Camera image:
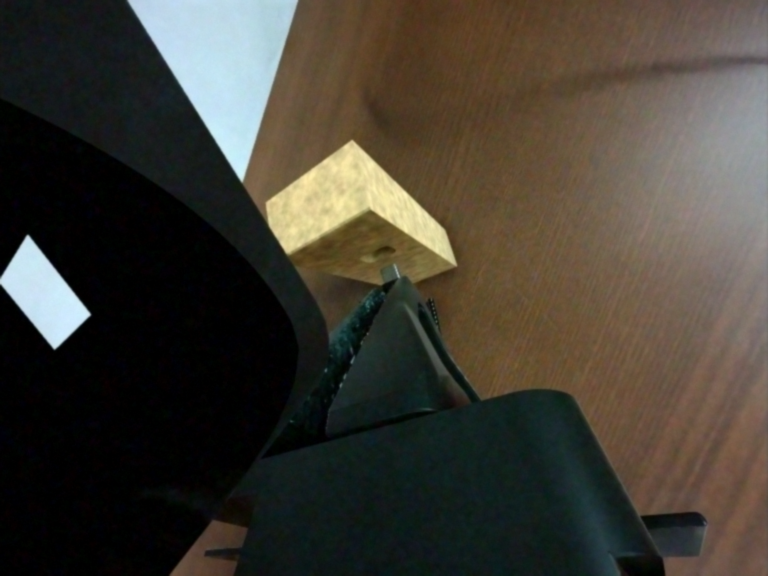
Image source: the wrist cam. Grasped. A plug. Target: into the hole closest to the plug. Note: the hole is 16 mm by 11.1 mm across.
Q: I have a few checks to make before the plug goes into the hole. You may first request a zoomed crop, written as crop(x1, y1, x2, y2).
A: crop(330, 210, 430, 310)
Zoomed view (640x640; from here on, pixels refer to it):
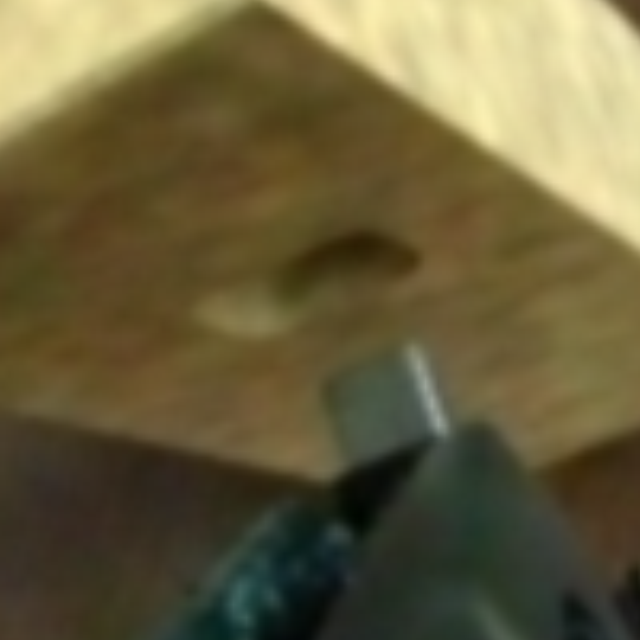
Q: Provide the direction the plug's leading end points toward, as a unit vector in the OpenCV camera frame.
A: [-0.32, -0.90, 0.30]
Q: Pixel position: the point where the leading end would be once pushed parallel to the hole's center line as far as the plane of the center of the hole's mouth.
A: (346, 274)
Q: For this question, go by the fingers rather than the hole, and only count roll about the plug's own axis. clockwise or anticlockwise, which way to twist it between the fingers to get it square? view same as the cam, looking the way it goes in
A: anticlockwise
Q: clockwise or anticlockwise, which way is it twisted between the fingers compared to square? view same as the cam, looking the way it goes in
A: clockwise
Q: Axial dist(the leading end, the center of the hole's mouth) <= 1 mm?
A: no
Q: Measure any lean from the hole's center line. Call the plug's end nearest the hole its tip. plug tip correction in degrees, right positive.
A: 5
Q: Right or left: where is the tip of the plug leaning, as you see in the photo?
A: left
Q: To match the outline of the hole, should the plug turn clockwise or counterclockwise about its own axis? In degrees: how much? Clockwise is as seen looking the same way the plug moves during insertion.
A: 16° counterclockwise
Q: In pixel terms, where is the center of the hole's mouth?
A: (307, 287)
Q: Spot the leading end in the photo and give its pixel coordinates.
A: (370, 365)
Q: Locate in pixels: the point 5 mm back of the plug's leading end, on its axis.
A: (393, 427)
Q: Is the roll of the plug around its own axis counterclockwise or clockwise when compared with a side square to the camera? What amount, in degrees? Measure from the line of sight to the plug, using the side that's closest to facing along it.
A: 7° counterclockwise
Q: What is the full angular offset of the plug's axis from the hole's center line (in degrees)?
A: 6
